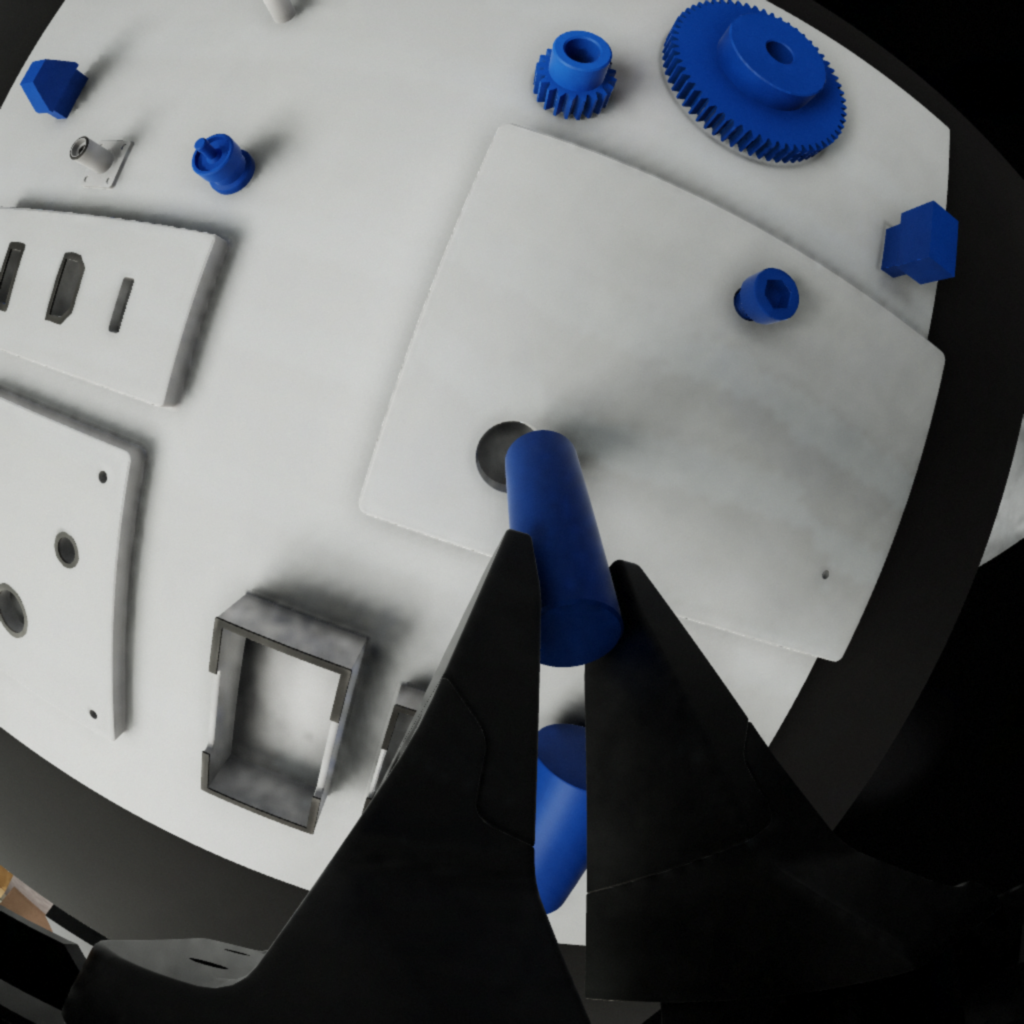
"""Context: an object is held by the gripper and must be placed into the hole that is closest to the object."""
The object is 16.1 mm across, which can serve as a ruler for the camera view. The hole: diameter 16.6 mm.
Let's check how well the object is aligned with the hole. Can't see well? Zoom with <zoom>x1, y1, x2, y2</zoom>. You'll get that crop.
<zoom>300, 240, 730, 670</zoom>
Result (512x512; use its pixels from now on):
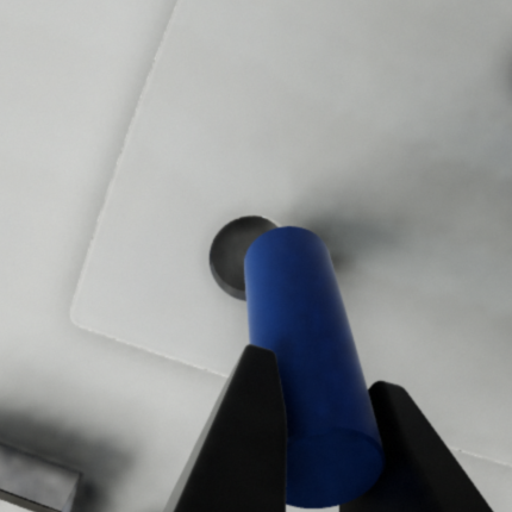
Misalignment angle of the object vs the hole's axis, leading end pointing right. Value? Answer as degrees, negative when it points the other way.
0
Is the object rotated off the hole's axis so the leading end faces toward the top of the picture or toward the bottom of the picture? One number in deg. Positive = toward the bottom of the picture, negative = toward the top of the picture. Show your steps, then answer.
Leading end at (287, 263)
30 mm back along its center line: (305, 370)
If it were straight, that would be at (308, 282)
The difference has a component of 92.1 px toward the bottom of the picture
At about 6.85 px/mm, that's 92.1 / 6.85 = 13.4 mm
Its rear end leans asin(13.4 / 30) = 27° that way, so its leading end points toward the top of the picture
Answer: -27
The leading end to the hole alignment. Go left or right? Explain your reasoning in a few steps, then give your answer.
Leading end at (287, 263), hole at (252, 258)
Gap along the axis ≈ 6.6 mm
Pushed straight in, it lands at (283, 259)
Its miss has a component of 30.9 px right
Scale that way ≈ 5.08 px/mm
Offset = 30.9 / 5.08 = 6.1 mm
Answer: Left
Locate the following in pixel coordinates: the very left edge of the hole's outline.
(209, 259)
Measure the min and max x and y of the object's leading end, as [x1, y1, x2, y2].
[243, 225, 329, 298]
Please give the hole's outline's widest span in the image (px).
86
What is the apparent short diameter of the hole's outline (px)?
84
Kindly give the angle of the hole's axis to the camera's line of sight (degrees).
5
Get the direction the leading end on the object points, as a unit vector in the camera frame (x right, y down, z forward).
[-0.05, -0.61, 0.79]
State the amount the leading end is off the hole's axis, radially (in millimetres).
6.1
